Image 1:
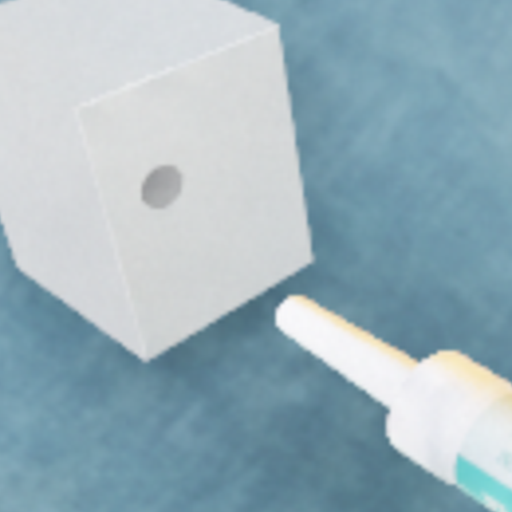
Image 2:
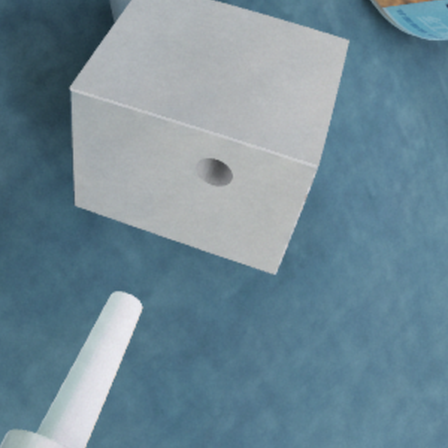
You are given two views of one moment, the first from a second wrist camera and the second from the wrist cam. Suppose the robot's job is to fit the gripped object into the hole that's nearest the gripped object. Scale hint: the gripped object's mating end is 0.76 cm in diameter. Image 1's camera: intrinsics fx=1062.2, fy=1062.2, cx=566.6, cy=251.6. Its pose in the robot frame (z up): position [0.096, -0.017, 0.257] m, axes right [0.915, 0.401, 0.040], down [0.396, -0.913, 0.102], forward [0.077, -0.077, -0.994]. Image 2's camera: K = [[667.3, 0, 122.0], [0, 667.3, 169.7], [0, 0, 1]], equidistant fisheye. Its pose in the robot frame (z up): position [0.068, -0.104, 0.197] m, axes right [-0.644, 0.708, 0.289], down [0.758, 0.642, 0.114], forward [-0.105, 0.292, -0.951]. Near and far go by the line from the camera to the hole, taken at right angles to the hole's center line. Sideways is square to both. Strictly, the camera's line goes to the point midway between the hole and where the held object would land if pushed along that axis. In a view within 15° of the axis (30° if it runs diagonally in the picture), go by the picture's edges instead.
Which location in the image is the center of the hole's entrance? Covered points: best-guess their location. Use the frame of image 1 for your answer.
(162, 187)
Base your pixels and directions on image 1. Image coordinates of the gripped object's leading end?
(290, 312)
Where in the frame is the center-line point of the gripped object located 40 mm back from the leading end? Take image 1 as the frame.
(478, 432)
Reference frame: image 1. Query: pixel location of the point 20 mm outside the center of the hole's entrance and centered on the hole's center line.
(235, 230)
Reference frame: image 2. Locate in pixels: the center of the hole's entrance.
(214, 172)
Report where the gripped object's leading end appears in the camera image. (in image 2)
(126, 301)
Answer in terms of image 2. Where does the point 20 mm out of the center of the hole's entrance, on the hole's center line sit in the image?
(183, 244)
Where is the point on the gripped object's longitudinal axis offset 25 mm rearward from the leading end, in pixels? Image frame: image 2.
(67, 426)
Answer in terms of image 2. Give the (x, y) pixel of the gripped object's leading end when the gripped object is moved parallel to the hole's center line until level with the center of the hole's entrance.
(196, 150)
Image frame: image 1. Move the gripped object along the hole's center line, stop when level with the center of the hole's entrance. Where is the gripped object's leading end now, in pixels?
(144, 220)
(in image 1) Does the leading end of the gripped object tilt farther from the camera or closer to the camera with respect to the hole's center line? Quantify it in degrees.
farther, 1 deg
